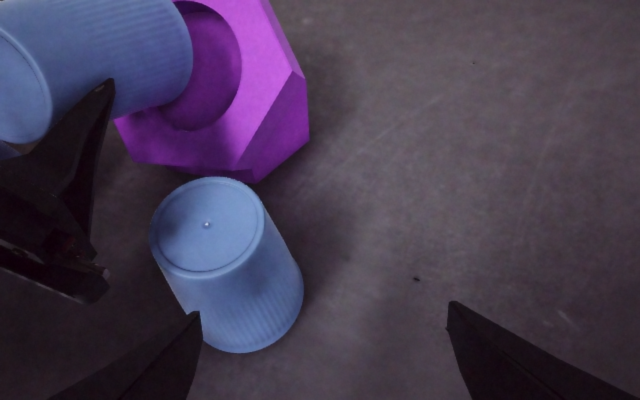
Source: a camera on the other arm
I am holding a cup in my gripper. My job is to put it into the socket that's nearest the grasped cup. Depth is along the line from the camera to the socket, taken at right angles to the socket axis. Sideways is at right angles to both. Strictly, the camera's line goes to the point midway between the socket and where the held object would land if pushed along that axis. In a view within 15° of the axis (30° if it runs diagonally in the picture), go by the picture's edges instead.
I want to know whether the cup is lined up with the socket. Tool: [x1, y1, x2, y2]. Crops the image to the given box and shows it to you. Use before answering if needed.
[0, 0, 360, 360]
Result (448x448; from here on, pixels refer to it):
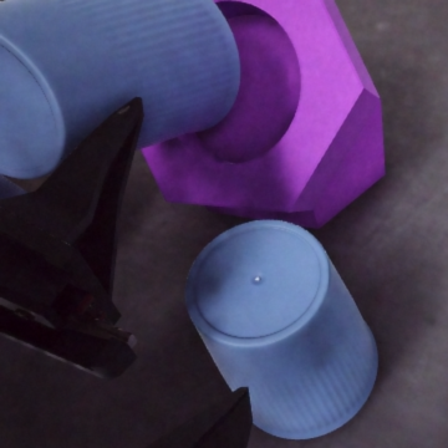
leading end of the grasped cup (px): [167, 55]
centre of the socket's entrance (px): [227, 84]
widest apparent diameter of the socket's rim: 163 px
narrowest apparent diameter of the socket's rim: 141 px
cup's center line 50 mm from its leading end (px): [103, 73]
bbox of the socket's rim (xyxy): [159, 0, 300, 163]
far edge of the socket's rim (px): [162, 58]
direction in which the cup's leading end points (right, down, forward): [0.19, -0.50, 0.84]
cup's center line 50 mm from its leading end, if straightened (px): [90, 24]

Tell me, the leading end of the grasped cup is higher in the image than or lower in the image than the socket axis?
higher

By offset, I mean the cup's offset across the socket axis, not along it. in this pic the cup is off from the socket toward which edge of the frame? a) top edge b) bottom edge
a

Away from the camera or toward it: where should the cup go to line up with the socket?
Toward it

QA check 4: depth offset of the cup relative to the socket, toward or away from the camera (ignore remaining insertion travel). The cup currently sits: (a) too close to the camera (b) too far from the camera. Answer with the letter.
b

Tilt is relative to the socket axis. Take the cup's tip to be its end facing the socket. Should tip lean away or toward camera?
toward
